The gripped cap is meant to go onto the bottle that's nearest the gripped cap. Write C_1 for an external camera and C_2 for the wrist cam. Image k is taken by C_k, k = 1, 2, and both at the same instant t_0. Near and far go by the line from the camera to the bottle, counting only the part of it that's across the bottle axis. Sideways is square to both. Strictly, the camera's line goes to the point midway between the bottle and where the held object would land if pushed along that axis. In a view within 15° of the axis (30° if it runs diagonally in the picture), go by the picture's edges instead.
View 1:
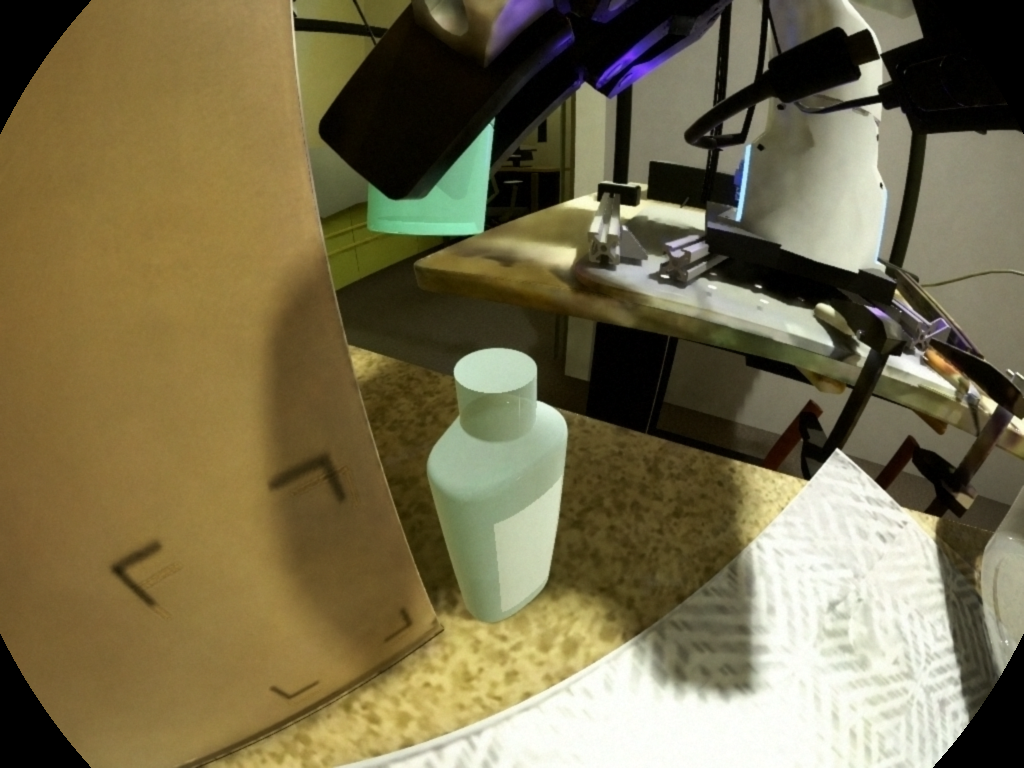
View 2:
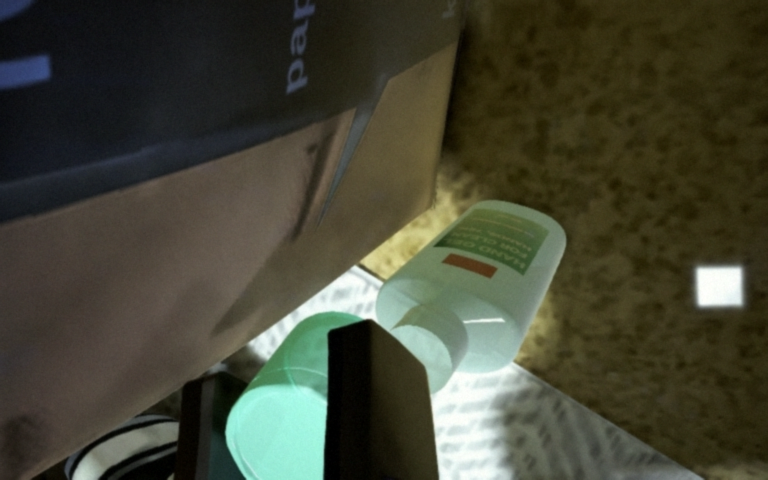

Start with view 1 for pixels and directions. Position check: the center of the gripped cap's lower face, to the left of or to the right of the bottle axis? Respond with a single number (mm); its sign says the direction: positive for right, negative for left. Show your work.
Leading end at x=425, y=229, bottle at x=495, y=368
Gap along the axis ≈ 29.0 mm
Pushed straight on, it lands at x=439, y=358
Its miss has a component of 55.0 px left
Scale that way ≈ 4.62 px/mm
Offset = 55.0 / 4.62 = 11.9 mm
Final answer: -11.9
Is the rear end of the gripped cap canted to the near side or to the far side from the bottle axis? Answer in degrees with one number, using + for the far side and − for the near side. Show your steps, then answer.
If it were straight, the gripped cap would be seen about 79° from end-on
It's seen about 85° from end-on
Its rear end leans 85 - 79 = 6° to the far side, so its leading end points to the near side
Final answer: 6
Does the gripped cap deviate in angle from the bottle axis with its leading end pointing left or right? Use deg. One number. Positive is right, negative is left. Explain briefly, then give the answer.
Leading end at x=425, y=229
10 mm back along its center line: x=428, y=178
If it were straight, that would be at x=421, y=178
The difference has a component of 7.2 px right
At about 5.36 px/mm, that's 7.2 / 5.36 = 1.3 mm
Its rear end leans asin(1.3 / 10) = 7° that way, so its leading end points left
Final answer: -7
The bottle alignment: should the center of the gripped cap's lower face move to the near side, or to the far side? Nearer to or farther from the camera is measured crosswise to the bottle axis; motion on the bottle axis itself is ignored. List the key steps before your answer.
View 1: leading end at x=425, y=229, bottle at x=495, y=368
View 2: leading end at x=340, y=365, bottle at x=414, y=361
Let g be the gap along the axis, d the offset away from view 1's camera, and s the offset to the right in view 1
s ≈ -11.9 mm
In view 1 it looks 27.3 mm out along the axis: 0.85 g + 0.53 d + 0.05 s = 27.3
In view 2 it looks 9.1 mm out along the axis: 0.56 g - 0.81 d + 0.18 s = 9.1
Solving: g = 29.0 mm, d = 6.2 mm
Final answer: near side
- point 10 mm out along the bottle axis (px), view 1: x=493, y=325
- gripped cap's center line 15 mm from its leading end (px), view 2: x=315, y=410
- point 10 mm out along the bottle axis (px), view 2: x=398, y=382
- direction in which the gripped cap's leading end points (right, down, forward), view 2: [0.22, -0.33, 0.92]
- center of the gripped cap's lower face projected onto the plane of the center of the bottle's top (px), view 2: x=398, y=306
